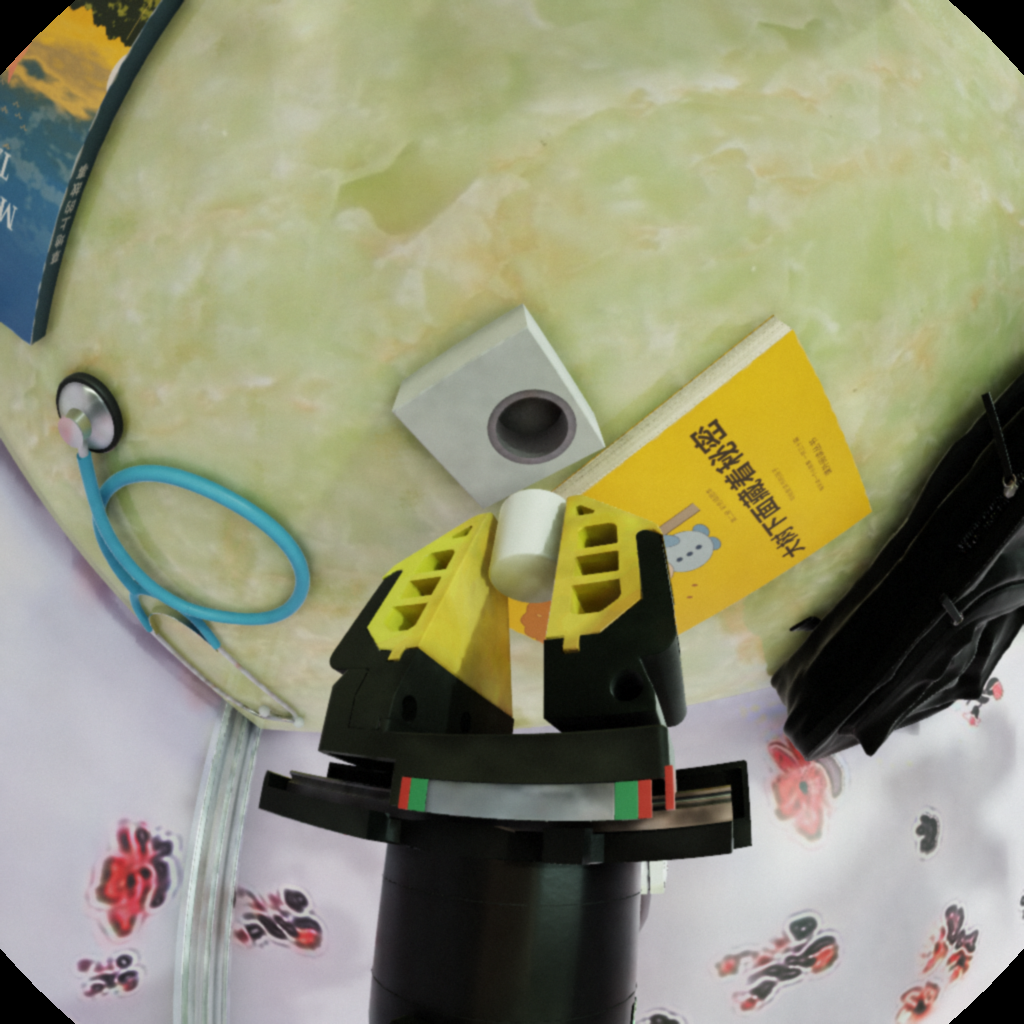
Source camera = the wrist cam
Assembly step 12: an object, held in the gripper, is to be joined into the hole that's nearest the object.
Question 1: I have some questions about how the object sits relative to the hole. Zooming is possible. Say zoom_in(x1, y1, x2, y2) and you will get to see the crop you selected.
zoom_in(410, 320, 740, 650)
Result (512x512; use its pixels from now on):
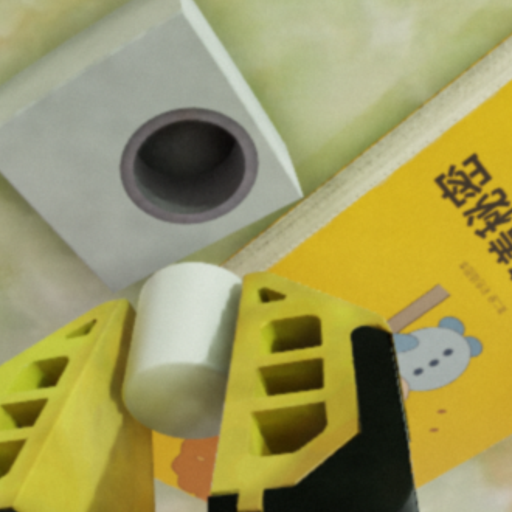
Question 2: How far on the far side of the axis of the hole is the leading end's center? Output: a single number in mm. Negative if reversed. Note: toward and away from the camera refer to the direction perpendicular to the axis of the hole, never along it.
+15
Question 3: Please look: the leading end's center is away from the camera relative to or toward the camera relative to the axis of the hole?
away
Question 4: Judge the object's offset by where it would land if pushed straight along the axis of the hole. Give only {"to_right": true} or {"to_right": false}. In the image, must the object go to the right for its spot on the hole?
{"to_right": true}
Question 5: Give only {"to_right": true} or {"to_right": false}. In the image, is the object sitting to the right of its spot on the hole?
{"to_right": false}
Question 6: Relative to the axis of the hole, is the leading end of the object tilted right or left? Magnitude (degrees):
right, 8.7°
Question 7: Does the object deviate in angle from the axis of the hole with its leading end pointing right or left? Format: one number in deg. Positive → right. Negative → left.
+8.7
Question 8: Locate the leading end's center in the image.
x=196, y=306
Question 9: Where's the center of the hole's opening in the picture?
x=189, y=168
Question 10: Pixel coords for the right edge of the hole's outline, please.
x=245, y=162
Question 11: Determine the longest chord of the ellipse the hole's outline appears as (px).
113 px
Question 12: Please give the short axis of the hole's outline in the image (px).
94 px
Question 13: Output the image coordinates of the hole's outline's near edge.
x=183, y=120
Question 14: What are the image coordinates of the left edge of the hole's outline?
x=133, y=176
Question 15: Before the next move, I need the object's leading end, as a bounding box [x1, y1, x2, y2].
[139, 262, 254, 345]
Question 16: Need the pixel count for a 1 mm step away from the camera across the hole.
3.7
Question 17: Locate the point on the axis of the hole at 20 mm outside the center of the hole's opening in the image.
x=196, y=221
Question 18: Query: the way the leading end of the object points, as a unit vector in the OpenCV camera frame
[0.11, -0.69, 0.72]
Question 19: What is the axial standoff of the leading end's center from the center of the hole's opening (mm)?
30 mm
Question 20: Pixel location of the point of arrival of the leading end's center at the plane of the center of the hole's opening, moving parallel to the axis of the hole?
x=186, y=220
